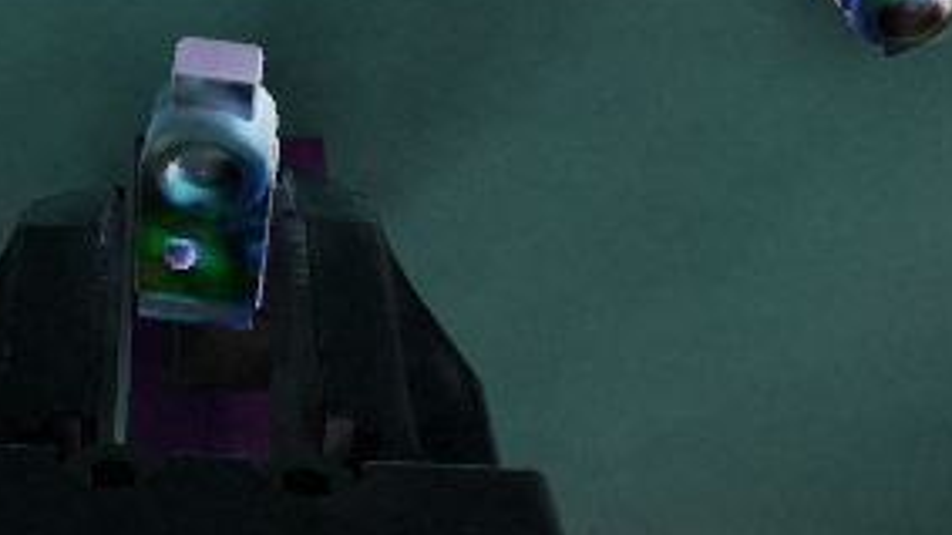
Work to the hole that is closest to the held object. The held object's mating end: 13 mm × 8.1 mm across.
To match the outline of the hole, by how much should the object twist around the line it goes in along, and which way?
Anticlockwise, 8°.
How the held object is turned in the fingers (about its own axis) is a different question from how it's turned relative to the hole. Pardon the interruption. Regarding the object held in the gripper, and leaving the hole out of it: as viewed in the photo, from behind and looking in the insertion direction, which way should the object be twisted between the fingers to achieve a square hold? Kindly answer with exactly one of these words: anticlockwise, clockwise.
anticlockwise
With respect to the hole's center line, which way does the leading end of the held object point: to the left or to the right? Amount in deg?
left, 1°
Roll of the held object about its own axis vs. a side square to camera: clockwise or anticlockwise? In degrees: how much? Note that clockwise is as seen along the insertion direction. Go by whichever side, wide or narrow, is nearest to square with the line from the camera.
clockwise, 4°
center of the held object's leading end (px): (198, 293)
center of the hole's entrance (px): (238, 350)
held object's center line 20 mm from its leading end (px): (208, 163)
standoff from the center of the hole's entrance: 9.5 mm
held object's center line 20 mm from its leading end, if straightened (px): (205, 161)
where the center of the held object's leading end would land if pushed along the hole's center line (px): (195, 349)
